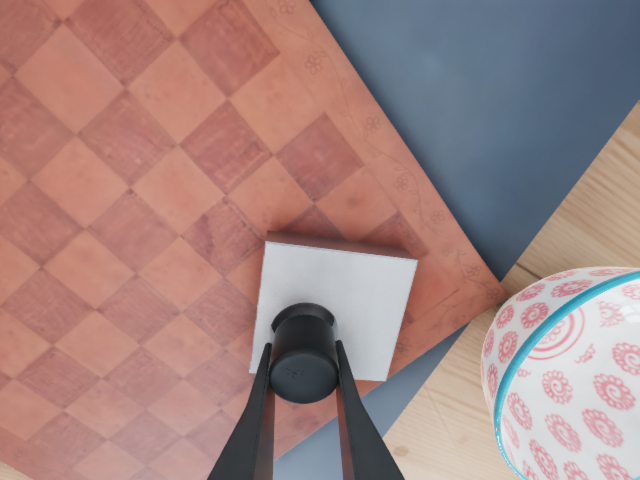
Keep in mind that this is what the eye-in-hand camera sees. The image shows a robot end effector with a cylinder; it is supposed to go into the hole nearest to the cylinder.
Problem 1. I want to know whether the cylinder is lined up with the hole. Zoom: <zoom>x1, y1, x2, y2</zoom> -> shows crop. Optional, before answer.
<zoom>240, 270, 360, 390</zoom>
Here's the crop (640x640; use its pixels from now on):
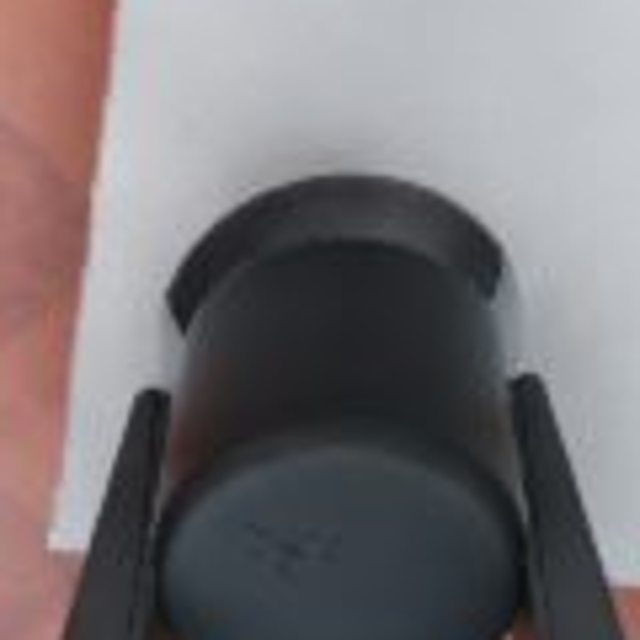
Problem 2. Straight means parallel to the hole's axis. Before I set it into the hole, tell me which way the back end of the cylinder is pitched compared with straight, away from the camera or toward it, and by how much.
Away from the camera by 5°
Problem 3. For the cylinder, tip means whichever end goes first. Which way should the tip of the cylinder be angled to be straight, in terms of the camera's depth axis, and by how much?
Away from the camera, 5°
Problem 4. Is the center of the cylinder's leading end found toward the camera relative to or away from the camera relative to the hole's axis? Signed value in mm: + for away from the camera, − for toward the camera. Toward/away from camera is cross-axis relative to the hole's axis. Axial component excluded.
0
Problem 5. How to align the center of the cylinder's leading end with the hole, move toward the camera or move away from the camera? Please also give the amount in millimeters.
0 mm
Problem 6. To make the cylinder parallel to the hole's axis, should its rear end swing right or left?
Right
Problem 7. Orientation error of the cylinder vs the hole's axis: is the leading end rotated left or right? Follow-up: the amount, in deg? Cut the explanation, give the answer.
5° right
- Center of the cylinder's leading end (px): (345, 370)
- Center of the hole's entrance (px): (343, 338)
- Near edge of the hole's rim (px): (325, 175)
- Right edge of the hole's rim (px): (525, 314)
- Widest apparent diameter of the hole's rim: 371 px
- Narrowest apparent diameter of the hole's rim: 317 px
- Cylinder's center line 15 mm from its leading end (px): (342, 495)
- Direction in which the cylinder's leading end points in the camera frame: [-0.03, -0.38, 0.92]
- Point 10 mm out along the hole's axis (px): (350, 406)
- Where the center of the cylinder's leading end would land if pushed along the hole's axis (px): (341, 341)
